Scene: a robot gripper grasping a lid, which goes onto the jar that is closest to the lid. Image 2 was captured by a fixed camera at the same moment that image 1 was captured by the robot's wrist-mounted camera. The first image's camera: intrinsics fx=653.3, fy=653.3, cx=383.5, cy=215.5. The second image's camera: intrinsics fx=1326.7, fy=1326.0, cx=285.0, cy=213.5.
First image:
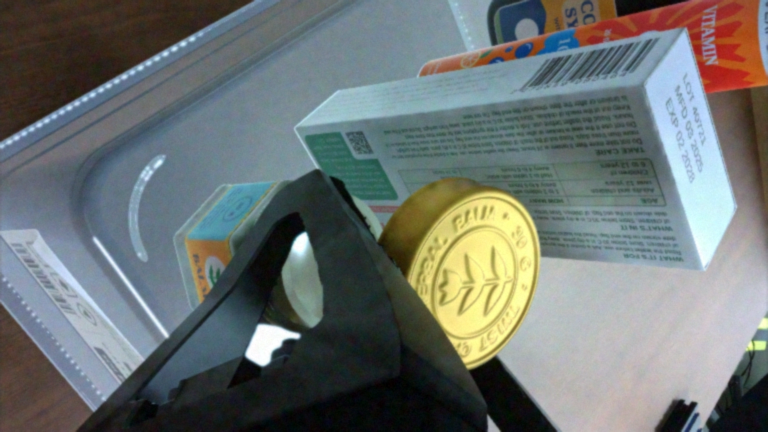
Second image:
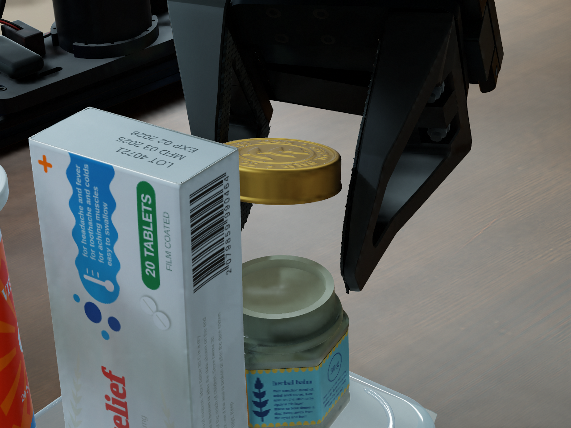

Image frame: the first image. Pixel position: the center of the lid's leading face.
(443, 269)
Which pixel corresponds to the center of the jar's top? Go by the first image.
(338, 261)
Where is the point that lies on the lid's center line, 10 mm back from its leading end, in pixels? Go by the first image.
(476, 282)
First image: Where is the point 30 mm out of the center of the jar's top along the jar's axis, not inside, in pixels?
(426, 267)
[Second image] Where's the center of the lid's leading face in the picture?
(274, 186)
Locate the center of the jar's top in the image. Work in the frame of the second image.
(277, 285)
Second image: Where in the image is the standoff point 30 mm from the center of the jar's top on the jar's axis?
(272, 203)
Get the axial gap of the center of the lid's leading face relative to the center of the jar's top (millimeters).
35.6 mm
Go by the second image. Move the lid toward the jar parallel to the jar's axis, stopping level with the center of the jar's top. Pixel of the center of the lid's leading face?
(280, 285)
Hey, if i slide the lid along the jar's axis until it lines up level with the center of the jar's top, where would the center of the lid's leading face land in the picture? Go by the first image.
(336, 261)
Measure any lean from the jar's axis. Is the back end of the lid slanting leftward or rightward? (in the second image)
It slants rightward.
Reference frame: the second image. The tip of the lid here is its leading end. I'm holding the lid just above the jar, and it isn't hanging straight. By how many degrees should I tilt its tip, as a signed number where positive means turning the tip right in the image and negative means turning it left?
4.5°
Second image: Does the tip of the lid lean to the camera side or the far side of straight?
It leans to the camera side, by 13.6°.
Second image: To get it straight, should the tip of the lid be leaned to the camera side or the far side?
Lean it 13.6° to the far side.
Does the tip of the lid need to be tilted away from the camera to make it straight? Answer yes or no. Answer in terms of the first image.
no
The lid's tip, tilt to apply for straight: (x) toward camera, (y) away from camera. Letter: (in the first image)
x
